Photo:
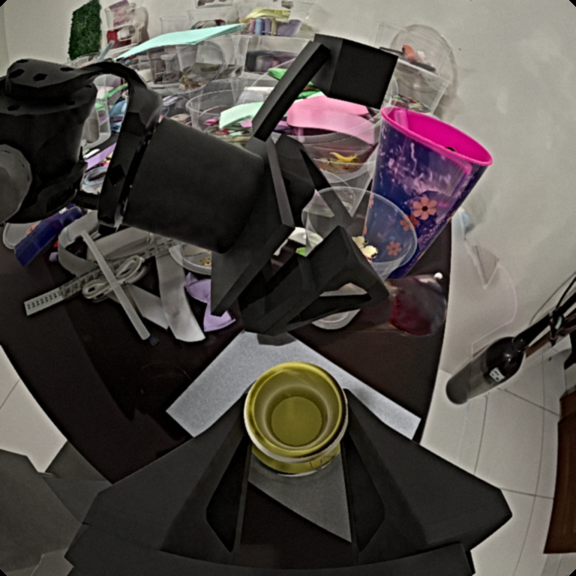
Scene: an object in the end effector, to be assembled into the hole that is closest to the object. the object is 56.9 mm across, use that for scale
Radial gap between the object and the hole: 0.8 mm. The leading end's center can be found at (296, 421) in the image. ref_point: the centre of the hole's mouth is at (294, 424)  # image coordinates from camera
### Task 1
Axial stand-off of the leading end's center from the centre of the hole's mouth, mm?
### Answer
Can't tell exactly from nearly end-on: probably 3 to 20 mm. A look from the side would help.
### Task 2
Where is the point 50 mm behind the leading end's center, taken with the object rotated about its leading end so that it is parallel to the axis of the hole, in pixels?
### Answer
(315, 399)
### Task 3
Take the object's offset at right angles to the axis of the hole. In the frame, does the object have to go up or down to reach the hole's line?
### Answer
It has to go down in the frame.
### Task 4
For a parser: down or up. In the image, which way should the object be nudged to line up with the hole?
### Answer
down
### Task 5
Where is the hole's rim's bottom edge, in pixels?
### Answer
(294, 476)
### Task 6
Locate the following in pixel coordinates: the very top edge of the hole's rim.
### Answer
(293, 375)
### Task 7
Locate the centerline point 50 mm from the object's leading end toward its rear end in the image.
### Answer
(294, 412)
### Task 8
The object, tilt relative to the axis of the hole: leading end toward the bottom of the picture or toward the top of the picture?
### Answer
Up
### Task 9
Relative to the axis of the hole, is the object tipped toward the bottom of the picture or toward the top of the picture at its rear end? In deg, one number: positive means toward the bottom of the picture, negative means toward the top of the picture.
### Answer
5.6
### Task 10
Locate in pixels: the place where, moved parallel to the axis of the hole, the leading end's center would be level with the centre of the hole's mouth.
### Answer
(295, 423)
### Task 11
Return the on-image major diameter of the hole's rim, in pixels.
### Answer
105 px
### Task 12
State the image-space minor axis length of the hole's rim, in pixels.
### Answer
100 px
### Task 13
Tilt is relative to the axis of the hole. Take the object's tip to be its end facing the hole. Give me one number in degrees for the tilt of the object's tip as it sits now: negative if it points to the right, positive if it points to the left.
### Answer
-8.6°
